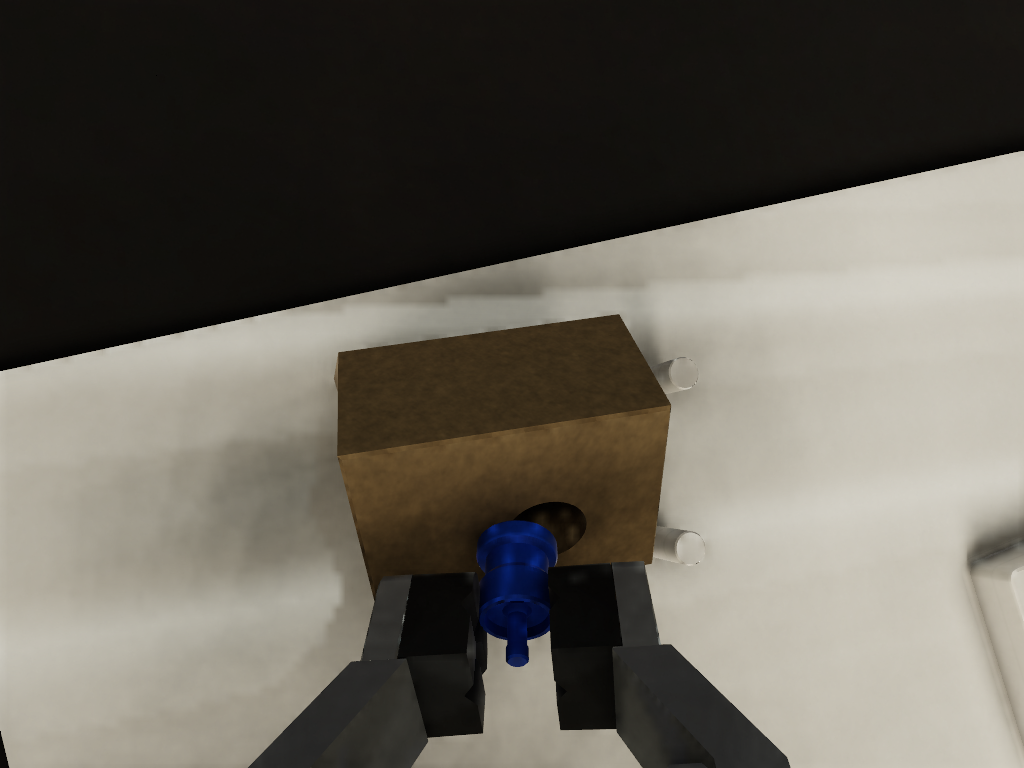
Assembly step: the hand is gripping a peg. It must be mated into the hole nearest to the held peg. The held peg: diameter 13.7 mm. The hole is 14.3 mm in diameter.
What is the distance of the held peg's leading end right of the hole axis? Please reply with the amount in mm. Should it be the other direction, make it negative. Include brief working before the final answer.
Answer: Leading end at [516, 544], hole at [546, 531]
Gap along the axis ≈ 1.6 mm
Pushed straight in, it lands at [515, 537]
Its miss has a component of 32.0 px left
Scale that way ≈ 5.77 px/mm
Offset = 32.0 / 5.77 = 5.5 mm
So: -5.5

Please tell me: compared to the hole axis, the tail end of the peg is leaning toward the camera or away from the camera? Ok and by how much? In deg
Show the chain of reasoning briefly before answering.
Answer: If it were straight, the peg would be seen about 51° from end-on
It's seen about 52° from end-on
Its tail end leans 52 - 51 = 1° away from the camera, so its leading end points toward the camera
So: 1 degree away

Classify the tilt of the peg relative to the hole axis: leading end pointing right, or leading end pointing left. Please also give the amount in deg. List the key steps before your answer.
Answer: Leading end at [516, 544]
20 mm back along its center line: [517, 651]
If it were straight, that would be at [542, 647]
The difference has a component of 25.3 px left
At about 6.69 px/mm, that's 25.3 / 6.69 = 3.8 mm
Its tail end leans asin(3.8 / 20) = 11° that way, so its leading end points right
So: 11 degrees right

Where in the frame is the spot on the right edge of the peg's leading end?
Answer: [556, 539]

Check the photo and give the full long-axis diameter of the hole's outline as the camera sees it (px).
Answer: 82

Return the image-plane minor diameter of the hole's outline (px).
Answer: 54

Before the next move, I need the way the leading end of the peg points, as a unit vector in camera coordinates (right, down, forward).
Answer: [0.00, -0.63, 0.77]

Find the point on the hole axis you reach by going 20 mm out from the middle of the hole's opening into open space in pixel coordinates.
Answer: [575, 630]

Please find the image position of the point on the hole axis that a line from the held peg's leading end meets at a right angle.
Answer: [548, 538]
